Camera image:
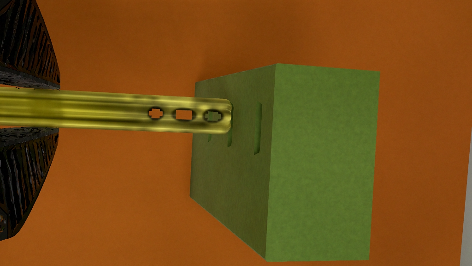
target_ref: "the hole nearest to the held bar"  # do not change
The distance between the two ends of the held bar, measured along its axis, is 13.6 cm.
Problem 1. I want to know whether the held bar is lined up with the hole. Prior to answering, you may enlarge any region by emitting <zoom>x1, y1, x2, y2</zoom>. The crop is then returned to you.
<zoom>60, 30, 250, 220</zoom>
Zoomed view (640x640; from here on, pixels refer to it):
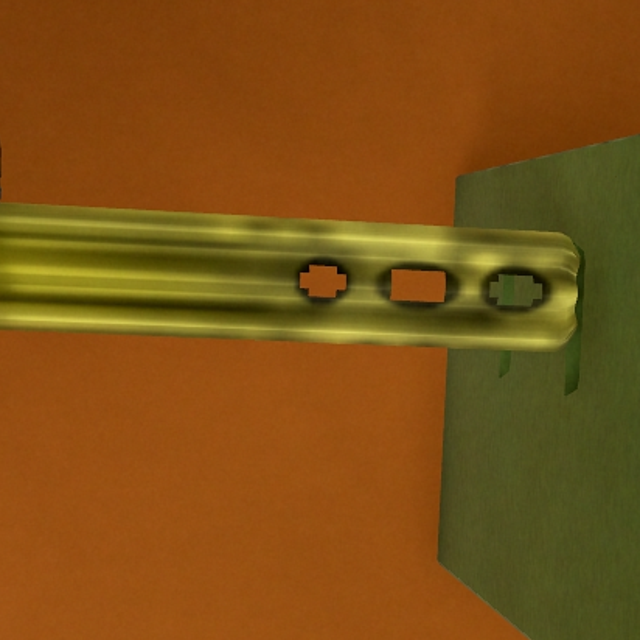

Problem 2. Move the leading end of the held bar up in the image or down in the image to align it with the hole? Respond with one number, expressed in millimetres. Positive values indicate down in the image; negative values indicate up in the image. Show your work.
Leading end at (576, 293), hole at (574, 319)
Gap along the axis ≈ 2.6 mm
Pushed straight in, it lands at (599, 294)
Its miss has a component of 26.5 px up in the image
Scale that way ≈ 8.65 px/mm
Offset = 26.5 / 8.65 = 3.1 mm
Final answer: 3.1

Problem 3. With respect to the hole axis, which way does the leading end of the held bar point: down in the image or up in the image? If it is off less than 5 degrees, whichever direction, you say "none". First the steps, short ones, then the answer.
Leading end at (576, 293)
50 mm back along its center line: (121, 271)
If it were straight, that would be at (121, 270)
The difference has a component of 1.7 px down in the image
At about 9.41 px/mm, that's 1.7 / 9.41 = 0.2 mm
Its tail end leans asin(0.2 / 50) = 0° that way
Final answer: none

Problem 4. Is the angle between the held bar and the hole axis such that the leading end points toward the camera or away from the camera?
toward

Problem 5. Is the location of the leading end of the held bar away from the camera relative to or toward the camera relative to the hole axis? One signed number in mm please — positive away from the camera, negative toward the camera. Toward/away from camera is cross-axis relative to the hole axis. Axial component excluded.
-10.4
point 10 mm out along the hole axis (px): (492, 315)
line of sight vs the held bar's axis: 78 degrees
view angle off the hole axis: 75 degrees
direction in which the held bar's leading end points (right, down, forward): [0.97, 0.04, 0.22]
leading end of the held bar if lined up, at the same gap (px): (553, 318)
